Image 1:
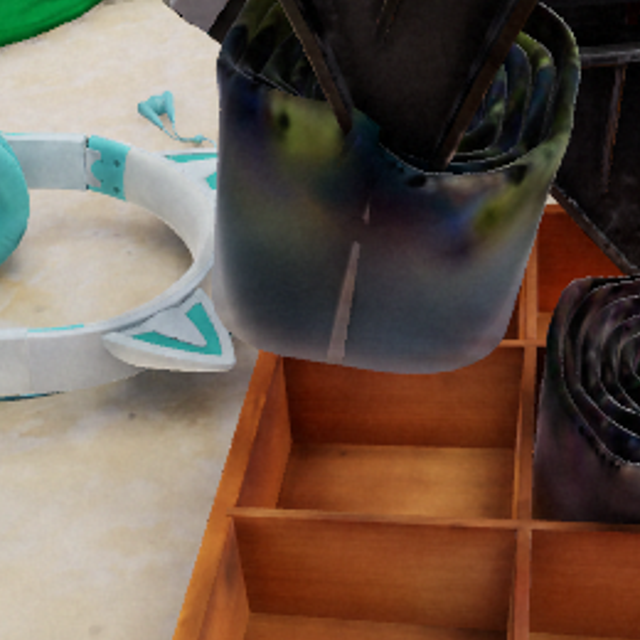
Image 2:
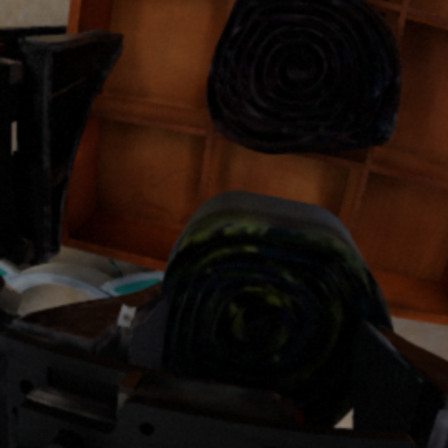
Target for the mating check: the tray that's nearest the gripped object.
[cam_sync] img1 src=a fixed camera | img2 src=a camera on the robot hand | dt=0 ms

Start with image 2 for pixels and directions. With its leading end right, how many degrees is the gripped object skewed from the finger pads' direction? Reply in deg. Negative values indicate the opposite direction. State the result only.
-1
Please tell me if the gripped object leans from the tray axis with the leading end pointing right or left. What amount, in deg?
3° left
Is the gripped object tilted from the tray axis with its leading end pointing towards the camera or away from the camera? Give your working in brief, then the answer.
Leading end at (265, 280)
50 mm back along its center line: (264, 331)
If it were straight, that would be at (253, 351)
The difference has a component of 19.9 px towards the camera
At about 2.09 px/mm, that's 19.9 / 2.09 = 9.5 mm
Its back end leans asin(9.5 / 50) = 11° that way, so its leading end points away from the camera
=> Away
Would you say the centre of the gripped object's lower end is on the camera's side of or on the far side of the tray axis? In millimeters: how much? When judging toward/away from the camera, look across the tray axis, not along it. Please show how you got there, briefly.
Image 2: leading end at (265, 280), tray at (274, 222)
Image 1: leading end at (363, 277), tray at (386, 423)
Let g be the gap along the axis, d the offset away from image 2's camera, and s the offset to the right in image 2
s ≈ 1.0 mm
In image 2 it looks 26.9 mm out along the axis: 0.42 g + 0.91 d = 26.9
In image 1 it looks 40.5 mm out along the axis: 0.77 g + 0.06 d - 0.64 s = 40.5
Solving: g = 53.0 mm, d = 5.1 mm
=> 5.1 mm to the far side
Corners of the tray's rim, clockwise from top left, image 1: (279, 345), (525, 346), (519, 521), (233, 508)
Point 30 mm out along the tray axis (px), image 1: (383, 344)
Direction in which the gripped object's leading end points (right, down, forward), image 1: [-0.02, 0.62, 0.79]
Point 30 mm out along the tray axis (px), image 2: (269, 247)
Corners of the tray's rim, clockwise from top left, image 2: (212, 138), (363, 168), (328, 296), (195, 269)
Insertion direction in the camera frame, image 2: [0.06, -0.37, 0.93]
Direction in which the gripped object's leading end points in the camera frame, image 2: [-0.03, -0.20, 0.98]
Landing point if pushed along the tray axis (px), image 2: (274, 230)
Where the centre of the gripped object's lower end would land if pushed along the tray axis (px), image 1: (370, 425)
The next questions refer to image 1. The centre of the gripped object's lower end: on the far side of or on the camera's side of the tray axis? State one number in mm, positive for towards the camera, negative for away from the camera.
0.5
